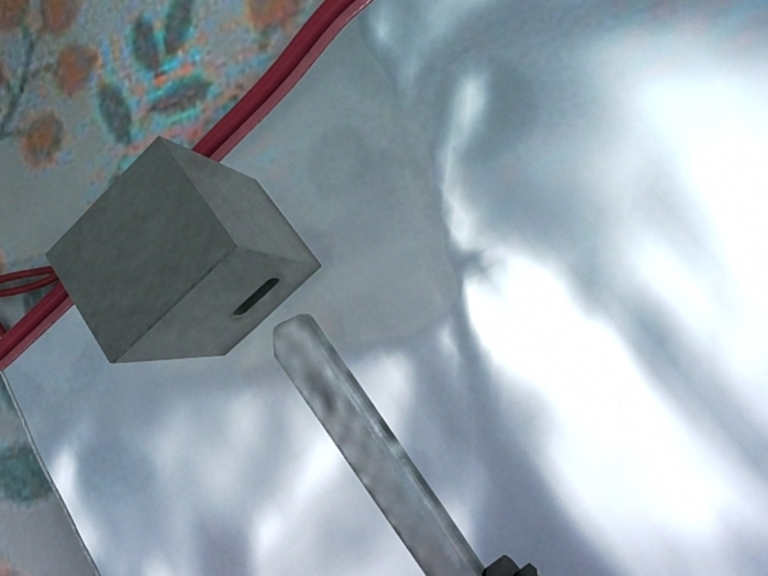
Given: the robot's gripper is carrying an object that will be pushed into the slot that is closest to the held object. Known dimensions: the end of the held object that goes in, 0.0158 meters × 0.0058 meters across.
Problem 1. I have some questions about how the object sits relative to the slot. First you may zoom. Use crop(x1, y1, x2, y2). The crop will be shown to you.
crop(150, 270, 440, 560)
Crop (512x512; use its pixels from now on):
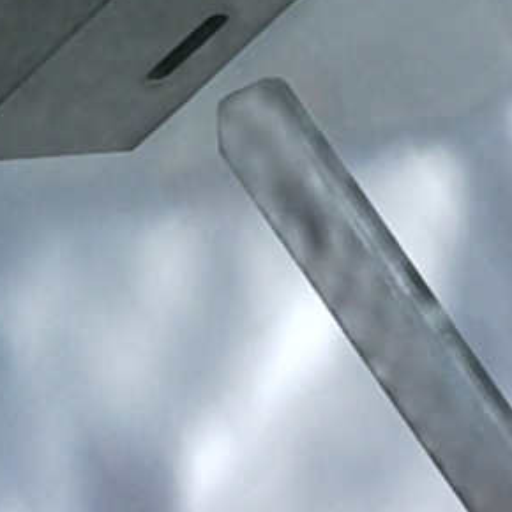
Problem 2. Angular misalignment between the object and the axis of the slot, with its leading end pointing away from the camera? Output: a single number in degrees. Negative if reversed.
-2
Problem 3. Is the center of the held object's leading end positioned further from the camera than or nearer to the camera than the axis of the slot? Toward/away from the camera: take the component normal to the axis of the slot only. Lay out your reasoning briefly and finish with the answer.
Leading end at (233, 91), slot at (187, 47)
Gap along the axis ≈ 9.9 mm
Pushed straight in, it lands at (199, 43)
Its miss has a component of 3.8 px further from the camera
Scale that way ≈ 2.21 px/mm
Offset = 3.8 / 2.21 = 1.7 mm
Answer: further
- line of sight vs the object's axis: 74 degrees
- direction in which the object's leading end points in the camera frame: [-0.59, -0.78, 0.23]
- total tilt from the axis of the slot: 2 degrees
